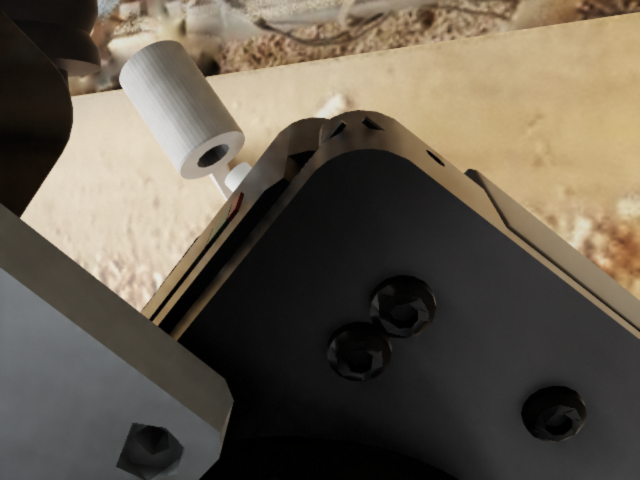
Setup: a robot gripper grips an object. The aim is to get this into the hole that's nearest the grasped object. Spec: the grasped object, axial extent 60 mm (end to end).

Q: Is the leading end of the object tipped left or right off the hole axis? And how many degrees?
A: Left, 9.8 degrees
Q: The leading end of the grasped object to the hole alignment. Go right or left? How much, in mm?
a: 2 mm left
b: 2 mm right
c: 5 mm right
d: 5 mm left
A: a
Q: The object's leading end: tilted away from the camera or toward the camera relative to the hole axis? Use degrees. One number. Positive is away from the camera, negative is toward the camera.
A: 0.7
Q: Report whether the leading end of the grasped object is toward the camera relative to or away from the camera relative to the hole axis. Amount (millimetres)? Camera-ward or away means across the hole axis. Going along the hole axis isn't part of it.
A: Away, 4 mm
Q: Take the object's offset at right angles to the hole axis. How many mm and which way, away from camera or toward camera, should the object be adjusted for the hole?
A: 4 mm toward the camera.
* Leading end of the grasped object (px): [236, 173]
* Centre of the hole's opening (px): [213, 156]
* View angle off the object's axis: 68.8 degrees
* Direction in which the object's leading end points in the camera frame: [-0.69, -0.69, 0.21]
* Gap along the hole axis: 6 mm
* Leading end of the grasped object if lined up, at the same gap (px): [225, 173]
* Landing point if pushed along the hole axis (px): [224, 156]
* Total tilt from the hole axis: 9.8 degrees
